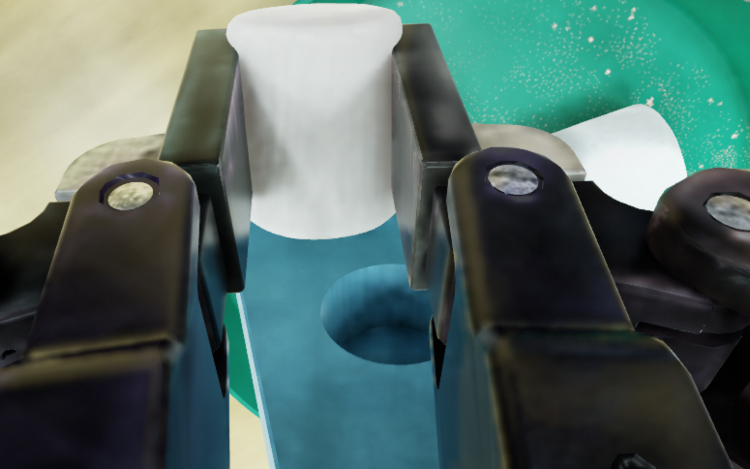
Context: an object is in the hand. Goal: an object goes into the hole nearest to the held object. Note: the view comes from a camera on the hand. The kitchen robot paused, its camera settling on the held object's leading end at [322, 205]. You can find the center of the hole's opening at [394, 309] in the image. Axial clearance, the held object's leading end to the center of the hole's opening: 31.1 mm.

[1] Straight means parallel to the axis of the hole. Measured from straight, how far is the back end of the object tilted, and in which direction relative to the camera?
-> 5.4°, away from the camera
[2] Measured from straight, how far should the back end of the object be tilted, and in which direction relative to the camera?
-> 5.4°, toward the camera
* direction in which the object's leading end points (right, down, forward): [0.04, 0.91, 0.42]
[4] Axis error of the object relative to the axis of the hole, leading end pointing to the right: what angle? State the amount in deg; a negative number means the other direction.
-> 0.2
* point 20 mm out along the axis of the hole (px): [396, 230]
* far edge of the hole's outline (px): [390, 264]
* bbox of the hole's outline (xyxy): [320, 264, 470, 364]
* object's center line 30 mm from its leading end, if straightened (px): [313, 33]
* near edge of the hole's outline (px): [399, 365]
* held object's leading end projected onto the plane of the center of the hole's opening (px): [328, 337]
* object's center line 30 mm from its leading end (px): [314, 29]
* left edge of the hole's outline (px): [320, 309]
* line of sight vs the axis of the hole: 48.8°
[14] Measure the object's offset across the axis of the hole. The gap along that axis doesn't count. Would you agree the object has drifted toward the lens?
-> Yes
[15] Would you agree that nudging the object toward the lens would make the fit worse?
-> Yes
